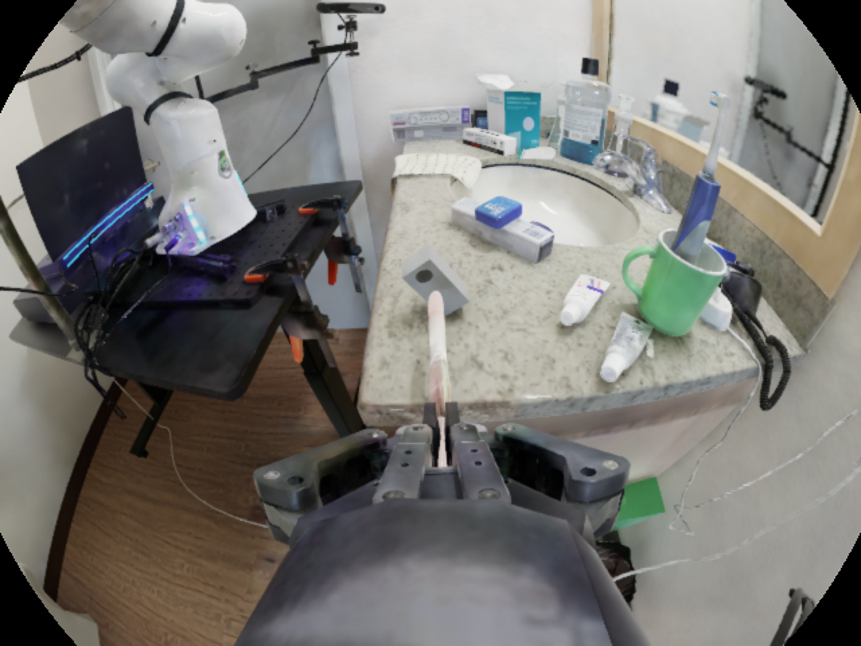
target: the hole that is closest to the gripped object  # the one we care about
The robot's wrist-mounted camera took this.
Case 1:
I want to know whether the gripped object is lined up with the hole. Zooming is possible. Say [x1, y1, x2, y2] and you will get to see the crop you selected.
[370, 240, 510, 380]
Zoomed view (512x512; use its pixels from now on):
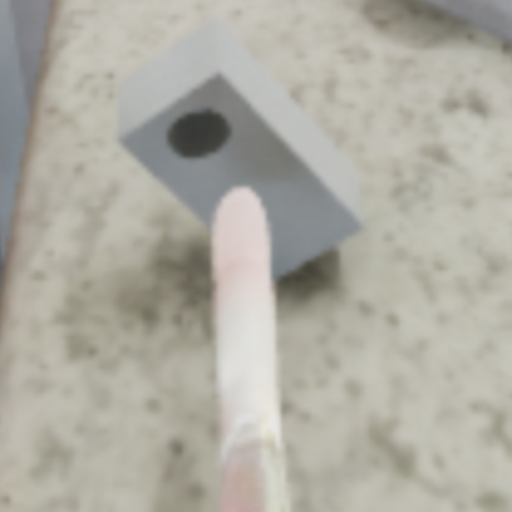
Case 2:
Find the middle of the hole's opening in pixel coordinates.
(198, 134)
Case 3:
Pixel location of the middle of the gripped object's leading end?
(238, 197)
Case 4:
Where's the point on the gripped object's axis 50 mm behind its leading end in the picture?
(245, 355)
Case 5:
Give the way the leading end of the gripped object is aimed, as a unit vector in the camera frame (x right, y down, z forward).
[-0.02, -0.67, 0.75]
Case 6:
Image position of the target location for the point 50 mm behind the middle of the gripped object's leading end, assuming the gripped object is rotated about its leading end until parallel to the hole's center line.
(249, 363)
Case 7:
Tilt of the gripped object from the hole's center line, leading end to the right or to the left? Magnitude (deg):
Right, 0.8°
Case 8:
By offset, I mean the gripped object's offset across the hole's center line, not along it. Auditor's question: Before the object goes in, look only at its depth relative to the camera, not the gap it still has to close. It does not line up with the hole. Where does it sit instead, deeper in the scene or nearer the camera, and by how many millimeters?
Deeper in the scene, 4.5 mm
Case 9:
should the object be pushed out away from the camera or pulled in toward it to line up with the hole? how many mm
pulled in toward the camera, 4.5 mm
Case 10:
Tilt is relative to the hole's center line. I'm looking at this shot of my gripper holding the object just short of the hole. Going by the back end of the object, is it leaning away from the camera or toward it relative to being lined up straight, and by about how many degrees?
Toward the camera, 2.4°
